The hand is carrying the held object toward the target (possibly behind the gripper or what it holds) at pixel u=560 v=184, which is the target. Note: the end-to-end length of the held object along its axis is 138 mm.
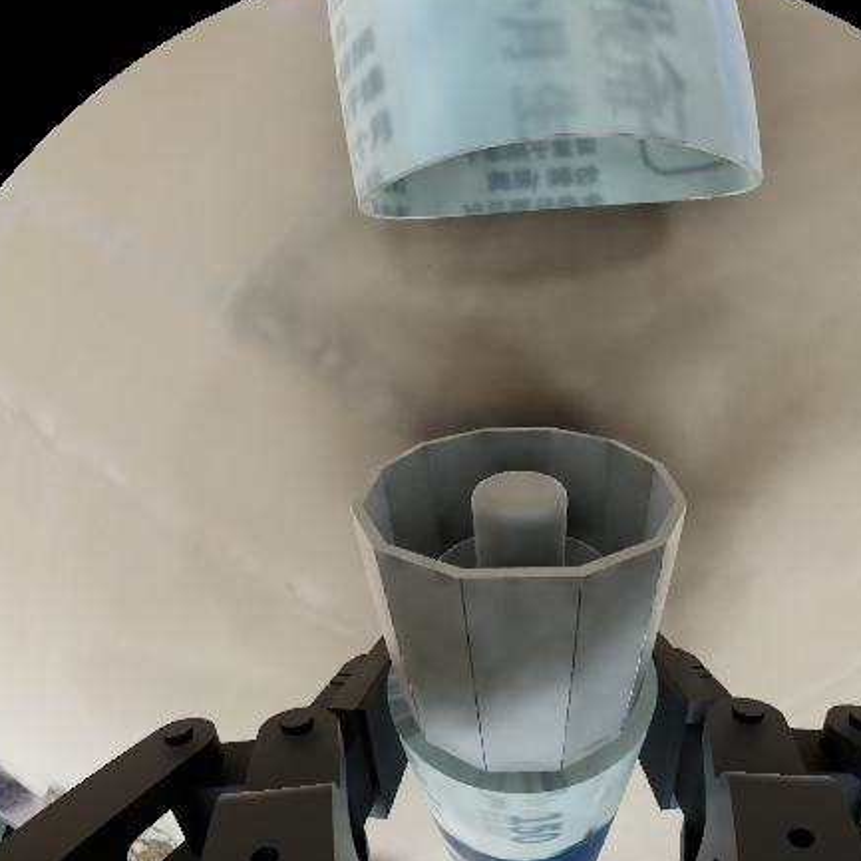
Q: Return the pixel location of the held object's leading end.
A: [518, 478]

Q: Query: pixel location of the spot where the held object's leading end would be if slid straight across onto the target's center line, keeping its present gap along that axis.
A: [584, 444]

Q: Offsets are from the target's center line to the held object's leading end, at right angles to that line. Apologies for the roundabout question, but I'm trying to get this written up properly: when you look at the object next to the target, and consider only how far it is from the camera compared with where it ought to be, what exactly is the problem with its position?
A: It's too close to the camera

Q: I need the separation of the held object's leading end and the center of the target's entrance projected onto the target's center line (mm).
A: 36.1

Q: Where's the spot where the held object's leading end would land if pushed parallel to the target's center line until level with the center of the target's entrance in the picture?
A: [475, 177]

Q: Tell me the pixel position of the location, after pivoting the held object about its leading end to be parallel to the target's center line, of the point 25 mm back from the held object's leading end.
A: [538, 626]

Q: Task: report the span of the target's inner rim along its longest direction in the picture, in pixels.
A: 379

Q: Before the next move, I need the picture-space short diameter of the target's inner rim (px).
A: 72

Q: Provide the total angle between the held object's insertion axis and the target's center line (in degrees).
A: 6
